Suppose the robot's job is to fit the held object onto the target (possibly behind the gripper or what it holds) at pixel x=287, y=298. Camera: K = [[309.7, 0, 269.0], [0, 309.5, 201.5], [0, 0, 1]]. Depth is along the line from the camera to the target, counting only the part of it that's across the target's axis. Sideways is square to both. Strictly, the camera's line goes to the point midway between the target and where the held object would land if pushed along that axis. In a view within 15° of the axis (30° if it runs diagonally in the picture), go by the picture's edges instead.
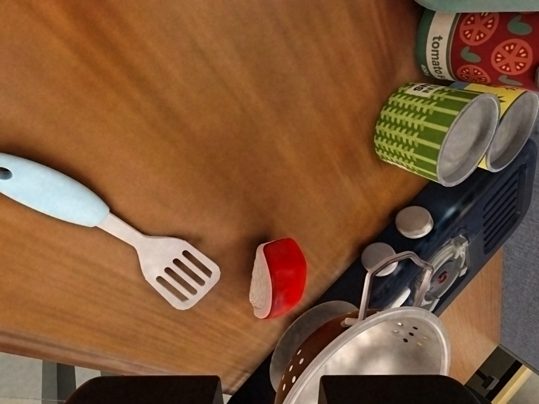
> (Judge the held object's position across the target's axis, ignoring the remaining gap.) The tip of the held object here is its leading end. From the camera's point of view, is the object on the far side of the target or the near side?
The near side
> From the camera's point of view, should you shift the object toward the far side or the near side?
The far side
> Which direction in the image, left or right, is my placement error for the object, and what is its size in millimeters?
Left, 5.0 mm
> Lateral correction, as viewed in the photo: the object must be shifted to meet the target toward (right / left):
Right
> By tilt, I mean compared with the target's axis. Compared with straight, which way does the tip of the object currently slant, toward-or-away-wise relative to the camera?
Away from the camera
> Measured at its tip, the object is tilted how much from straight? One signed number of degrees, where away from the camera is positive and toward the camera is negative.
+13°
